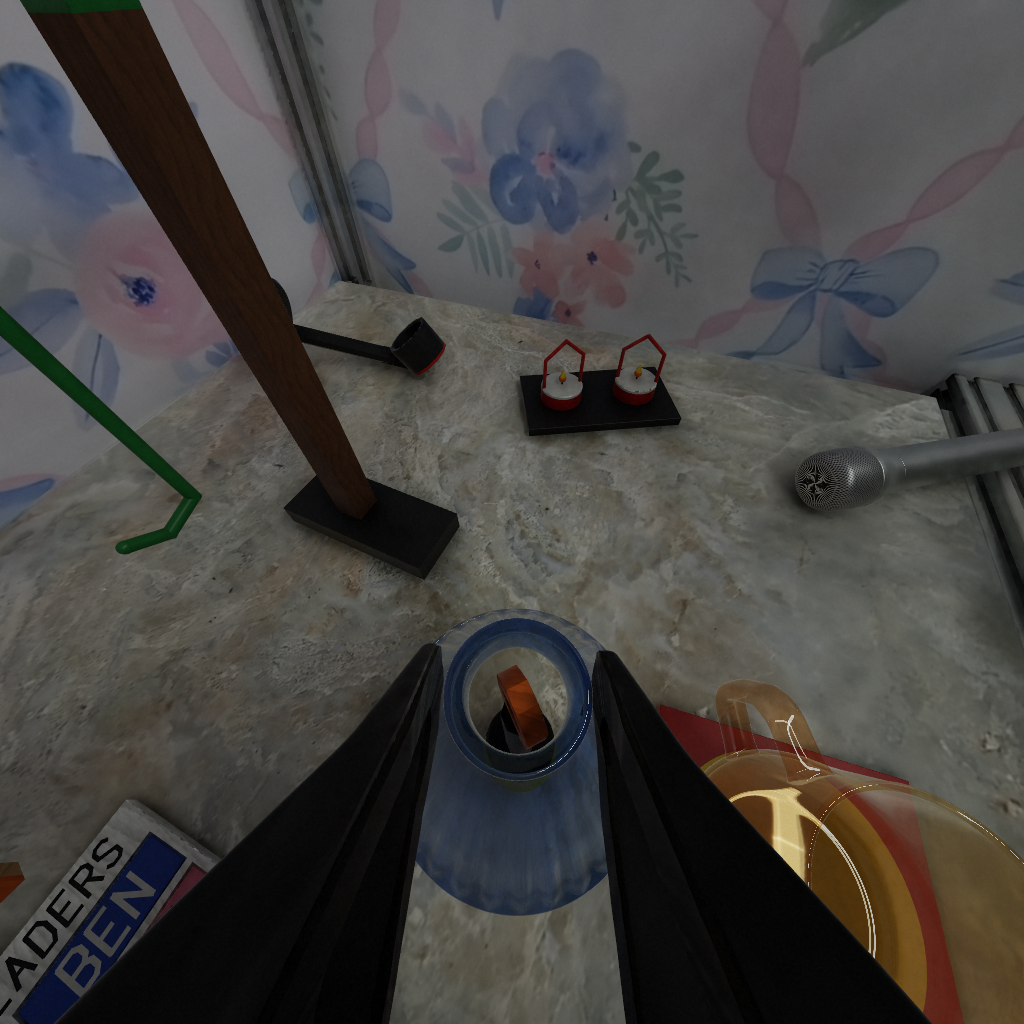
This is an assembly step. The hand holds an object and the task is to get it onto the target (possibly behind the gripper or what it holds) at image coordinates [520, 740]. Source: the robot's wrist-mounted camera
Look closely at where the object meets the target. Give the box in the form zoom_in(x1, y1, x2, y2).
zoom_in(390, 420, 890, 920)
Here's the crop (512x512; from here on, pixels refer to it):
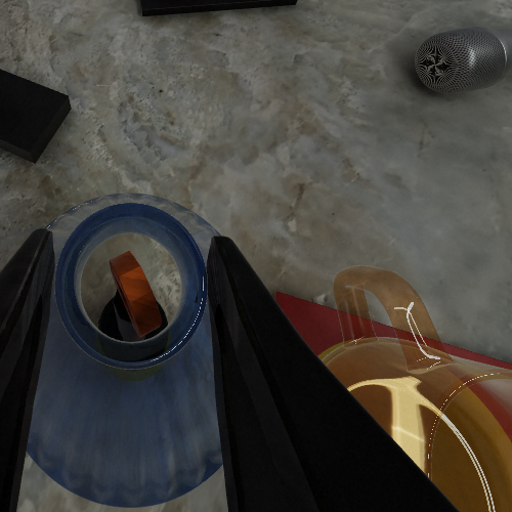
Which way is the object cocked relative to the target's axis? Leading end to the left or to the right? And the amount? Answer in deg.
1 deg left
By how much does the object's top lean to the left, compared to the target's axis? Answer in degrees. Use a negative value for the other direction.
-1
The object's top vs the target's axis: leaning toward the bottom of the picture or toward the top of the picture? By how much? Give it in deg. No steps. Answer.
1 deg down
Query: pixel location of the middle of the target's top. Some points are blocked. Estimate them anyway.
(133, 328)
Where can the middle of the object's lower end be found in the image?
(129, 321)
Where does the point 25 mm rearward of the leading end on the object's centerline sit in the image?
(129, 311)
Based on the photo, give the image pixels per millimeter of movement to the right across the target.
2.4
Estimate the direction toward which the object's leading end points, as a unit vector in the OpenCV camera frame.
[0.00, 0.57, 0.82]
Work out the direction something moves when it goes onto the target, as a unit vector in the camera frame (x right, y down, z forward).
[0.01, 0.59, 0.81]
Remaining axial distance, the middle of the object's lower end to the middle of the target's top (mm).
Can't tell exactly from nearly end-on: about 6 to 27 mm. A side view would help.
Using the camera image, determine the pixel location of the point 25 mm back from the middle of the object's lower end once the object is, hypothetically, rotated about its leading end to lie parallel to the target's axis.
(128, 310)
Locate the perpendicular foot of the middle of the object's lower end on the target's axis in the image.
(133, 321)
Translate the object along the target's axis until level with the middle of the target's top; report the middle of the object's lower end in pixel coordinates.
(129, 328)
